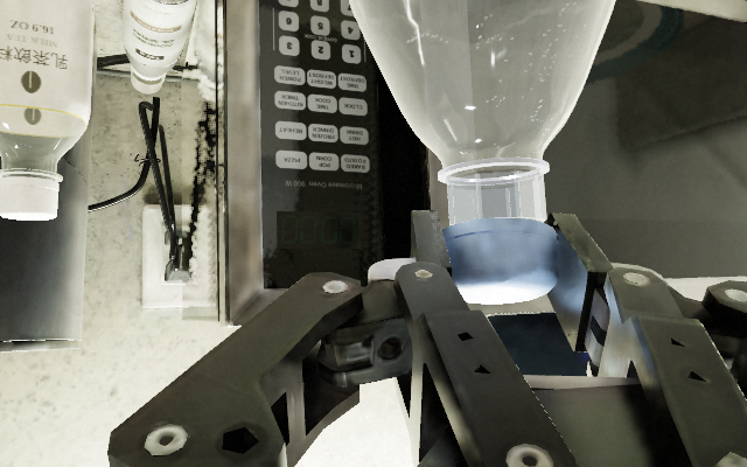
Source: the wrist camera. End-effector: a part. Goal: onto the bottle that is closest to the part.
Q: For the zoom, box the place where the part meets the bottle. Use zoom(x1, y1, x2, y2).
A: zoom(390, 180, 560, 350)
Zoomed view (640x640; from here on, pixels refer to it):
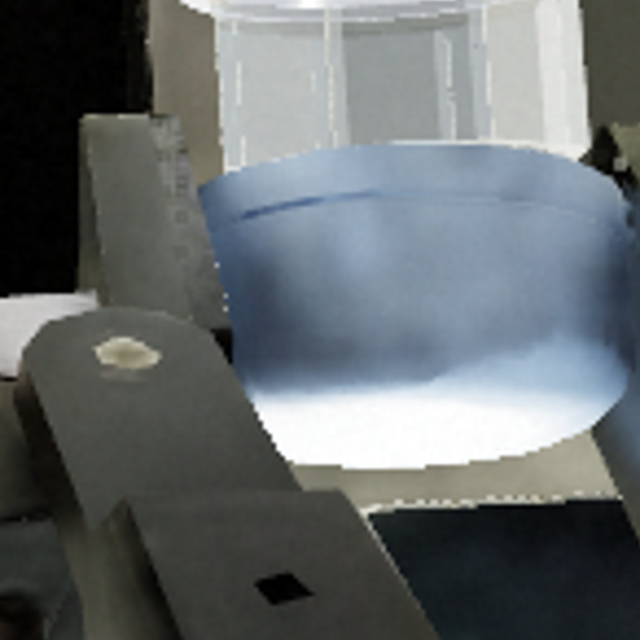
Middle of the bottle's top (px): (400,169)
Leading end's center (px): (390,213)
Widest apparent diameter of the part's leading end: 455 px
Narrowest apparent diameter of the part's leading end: 140 px
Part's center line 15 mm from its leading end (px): (400,414)
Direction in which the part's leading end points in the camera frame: [0.02, -0.95, 0.32]
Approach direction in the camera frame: [-0.04, -0.99, 0.12]
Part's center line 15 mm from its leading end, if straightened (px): (402,420)
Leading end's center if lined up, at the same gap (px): (403,212)
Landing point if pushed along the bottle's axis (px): (388,170)

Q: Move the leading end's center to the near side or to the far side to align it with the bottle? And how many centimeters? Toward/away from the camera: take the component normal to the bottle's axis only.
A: Hard to tell from this view: probably between 0.90 cm to the near side and 0.20 cm to the far side. I'd look again from closer, or from another side.

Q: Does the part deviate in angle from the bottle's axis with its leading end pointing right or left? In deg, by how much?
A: Right, 1 degree

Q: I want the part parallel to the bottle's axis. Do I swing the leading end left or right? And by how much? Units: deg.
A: Left, 1 degree

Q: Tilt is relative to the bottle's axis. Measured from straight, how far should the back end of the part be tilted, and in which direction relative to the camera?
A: 12°, away from the camera
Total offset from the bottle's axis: 0.09 cm
